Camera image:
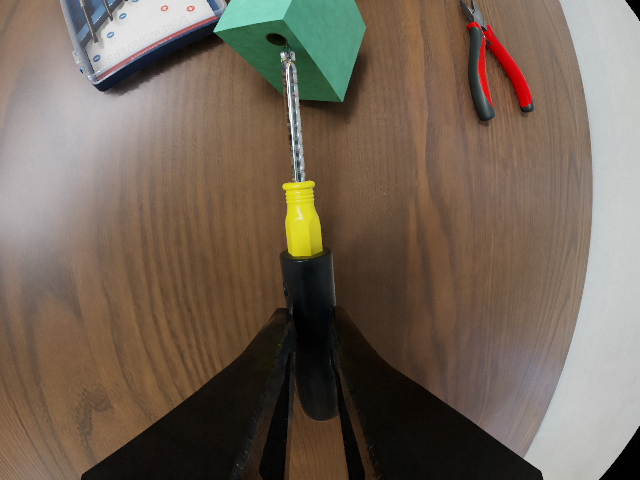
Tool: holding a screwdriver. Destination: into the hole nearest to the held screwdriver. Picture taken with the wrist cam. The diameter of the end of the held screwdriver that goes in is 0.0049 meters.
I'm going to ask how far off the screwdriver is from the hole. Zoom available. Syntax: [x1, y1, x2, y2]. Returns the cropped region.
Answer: [200, 10, 330, 140]
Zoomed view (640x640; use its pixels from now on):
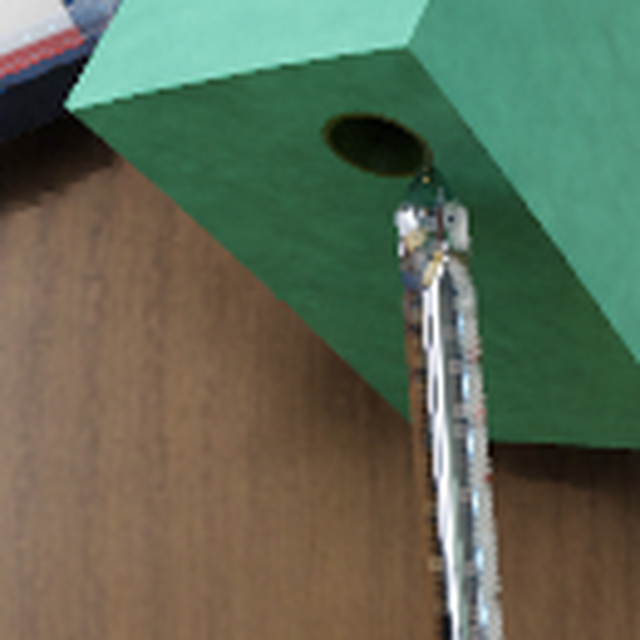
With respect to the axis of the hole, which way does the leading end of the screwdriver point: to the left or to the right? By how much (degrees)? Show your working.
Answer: Leading end at [428, 166]
30 mm back along its center line: [462, 583]
If it were straight, that would be at [278, 550]
The difference has a component of 188.6 px to the right
At about 15.7 px/mm, that's 188.6 / 15.7 = 12.0 mm
Its back end leans asin(12.0 / 30) = 24° that way, so its leading end points to the left
Final answer: left, 24°
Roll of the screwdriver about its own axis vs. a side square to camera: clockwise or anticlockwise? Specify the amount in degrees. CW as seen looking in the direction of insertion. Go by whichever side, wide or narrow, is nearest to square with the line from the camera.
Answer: Unclear from this view: probably between 6° anticlockwise and 37° anticlockwise. A closer look or another angle would help.
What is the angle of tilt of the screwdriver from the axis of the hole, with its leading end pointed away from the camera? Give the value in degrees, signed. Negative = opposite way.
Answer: -5
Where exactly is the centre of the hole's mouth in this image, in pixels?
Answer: [377, 145]
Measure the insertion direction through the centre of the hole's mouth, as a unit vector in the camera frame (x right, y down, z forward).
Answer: [0.28, -0.96, -0.03]
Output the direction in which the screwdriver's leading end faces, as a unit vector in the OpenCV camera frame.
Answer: [-0.09, -0.97, -0.24]
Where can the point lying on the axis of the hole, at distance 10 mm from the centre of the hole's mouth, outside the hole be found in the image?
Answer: [327, 260]
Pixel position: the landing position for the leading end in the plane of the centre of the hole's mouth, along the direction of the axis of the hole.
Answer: [431, 160]
